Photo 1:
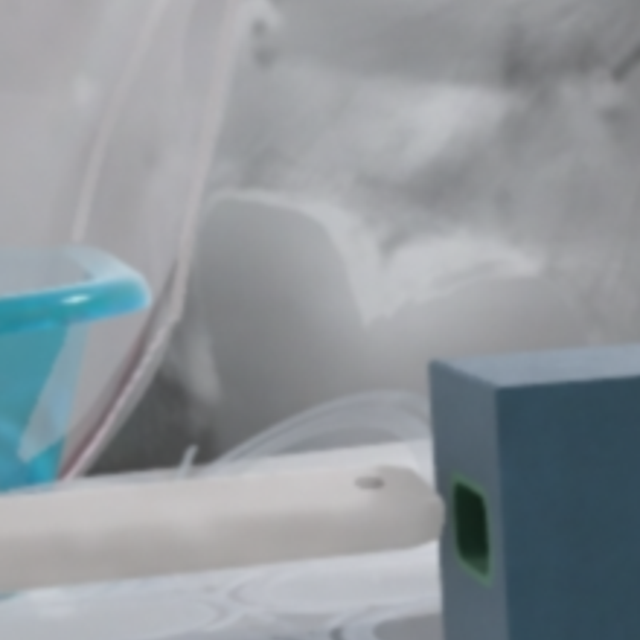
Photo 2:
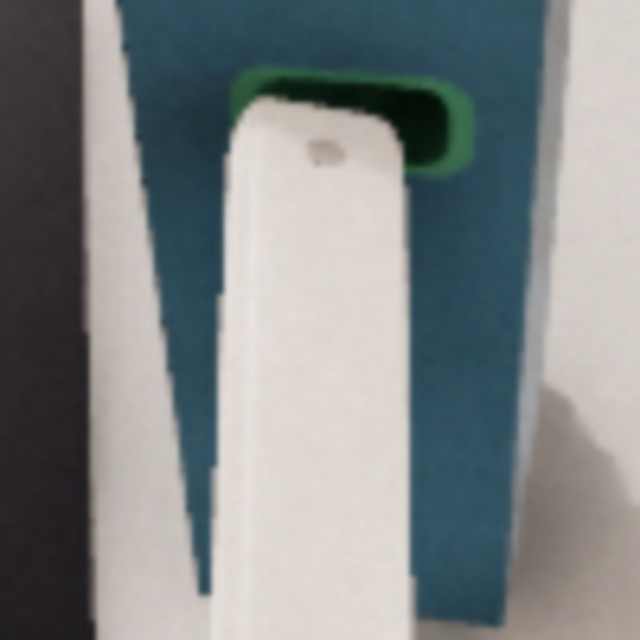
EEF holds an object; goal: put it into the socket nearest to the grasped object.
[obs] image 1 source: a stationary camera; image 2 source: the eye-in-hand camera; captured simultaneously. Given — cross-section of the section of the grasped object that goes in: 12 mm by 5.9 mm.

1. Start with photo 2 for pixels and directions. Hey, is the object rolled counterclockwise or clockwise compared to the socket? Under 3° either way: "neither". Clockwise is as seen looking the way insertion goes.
Clockwise
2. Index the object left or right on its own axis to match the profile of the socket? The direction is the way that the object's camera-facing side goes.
Left
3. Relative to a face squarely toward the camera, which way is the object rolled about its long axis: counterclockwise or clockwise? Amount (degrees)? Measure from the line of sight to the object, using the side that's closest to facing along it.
Clockwise, 13°
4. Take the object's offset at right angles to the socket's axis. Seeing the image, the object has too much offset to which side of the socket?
The left
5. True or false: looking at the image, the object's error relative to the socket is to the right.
False
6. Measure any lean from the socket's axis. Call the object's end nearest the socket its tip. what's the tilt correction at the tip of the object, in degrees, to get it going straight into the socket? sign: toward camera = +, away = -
+3°
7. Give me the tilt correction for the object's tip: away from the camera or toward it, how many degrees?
Toward the camera, 3°
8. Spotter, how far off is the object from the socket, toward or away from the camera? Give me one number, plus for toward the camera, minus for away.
+2.3 mm
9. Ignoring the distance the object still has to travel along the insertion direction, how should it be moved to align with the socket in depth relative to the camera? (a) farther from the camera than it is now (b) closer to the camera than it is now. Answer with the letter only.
a
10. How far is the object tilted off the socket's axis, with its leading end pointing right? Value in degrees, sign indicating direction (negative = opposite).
-8
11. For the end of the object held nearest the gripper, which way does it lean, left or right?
right
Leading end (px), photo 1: (432, 502)
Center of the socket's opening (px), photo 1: (471, 528)
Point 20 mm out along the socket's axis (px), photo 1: (277, 546)
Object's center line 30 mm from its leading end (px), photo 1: (145, 530)
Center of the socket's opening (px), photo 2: (352, 121)
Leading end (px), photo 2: (316, 122)
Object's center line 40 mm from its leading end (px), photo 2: (312, 511)
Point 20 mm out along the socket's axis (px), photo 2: (310, 296)
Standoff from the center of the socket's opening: 3.5 mm
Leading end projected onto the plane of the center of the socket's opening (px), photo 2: (323, 94)
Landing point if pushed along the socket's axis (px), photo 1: (465, 499)
